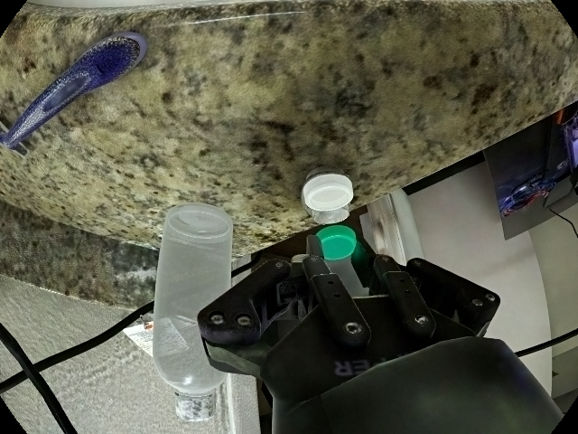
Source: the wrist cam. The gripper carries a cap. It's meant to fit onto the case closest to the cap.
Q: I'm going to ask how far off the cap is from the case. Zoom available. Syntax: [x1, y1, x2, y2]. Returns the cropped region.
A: [280, 170, 380, 270]
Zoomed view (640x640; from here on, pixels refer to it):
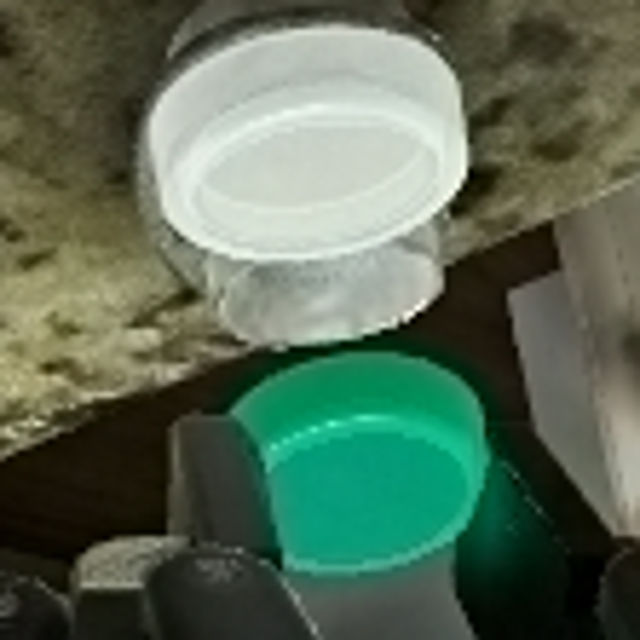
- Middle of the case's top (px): [327, 297]
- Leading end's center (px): [350, 441]
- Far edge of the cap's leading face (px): [361, 518]
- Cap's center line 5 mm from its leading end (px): [355, 476]
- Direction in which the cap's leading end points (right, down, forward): [0.01, -0.72, 0.70]
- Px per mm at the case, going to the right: 8.5
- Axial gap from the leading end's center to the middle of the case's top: 17 mm
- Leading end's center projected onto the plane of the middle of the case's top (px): [330, 311]

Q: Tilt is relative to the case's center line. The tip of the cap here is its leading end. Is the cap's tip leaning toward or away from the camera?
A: It's leaning away from the camera.

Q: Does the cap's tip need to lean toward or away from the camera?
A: It needs to lean toward the camera.

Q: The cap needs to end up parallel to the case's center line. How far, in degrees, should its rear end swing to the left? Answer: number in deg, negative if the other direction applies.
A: 0

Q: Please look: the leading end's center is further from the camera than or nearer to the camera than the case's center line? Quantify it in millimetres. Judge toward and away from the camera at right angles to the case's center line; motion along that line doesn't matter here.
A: Further, 4 mm

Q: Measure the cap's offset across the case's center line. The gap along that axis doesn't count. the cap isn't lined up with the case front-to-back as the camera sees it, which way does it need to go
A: forward, toward the camera
